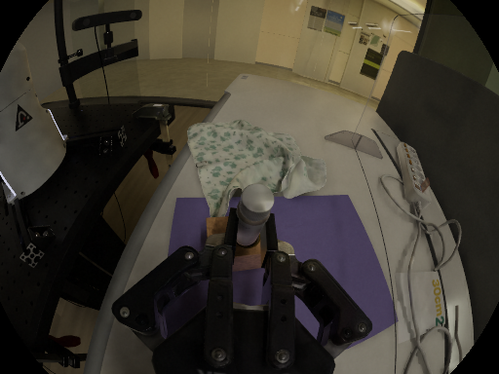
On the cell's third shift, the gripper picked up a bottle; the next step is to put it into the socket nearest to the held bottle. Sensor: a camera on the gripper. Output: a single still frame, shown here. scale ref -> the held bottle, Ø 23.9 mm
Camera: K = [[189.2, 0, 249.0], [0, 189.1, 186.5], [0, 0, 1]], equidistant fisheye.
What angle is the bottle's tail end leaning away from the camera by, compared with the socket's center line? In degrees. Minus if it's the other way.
-10

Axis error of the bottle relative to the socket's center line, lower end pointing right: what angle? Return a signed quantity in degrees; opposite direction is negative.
-2

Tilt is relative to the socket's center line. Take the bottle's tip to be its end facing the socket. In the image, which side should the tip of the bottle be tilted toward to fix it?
Right

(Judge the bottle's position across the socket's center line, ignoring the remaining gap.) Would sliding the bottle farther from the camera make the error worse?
No

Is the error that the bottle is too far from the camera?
No
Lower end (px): [245, 234]
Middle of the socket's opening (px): [247, 236]
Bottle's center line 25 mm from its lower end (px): [248, 226]
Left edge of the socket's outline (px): [235, 233]
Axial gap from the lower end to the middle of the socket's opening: 18.5 mm
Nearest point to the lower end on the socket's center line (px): [249, 227]
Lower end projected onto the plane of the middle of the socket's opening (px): [243, 242]
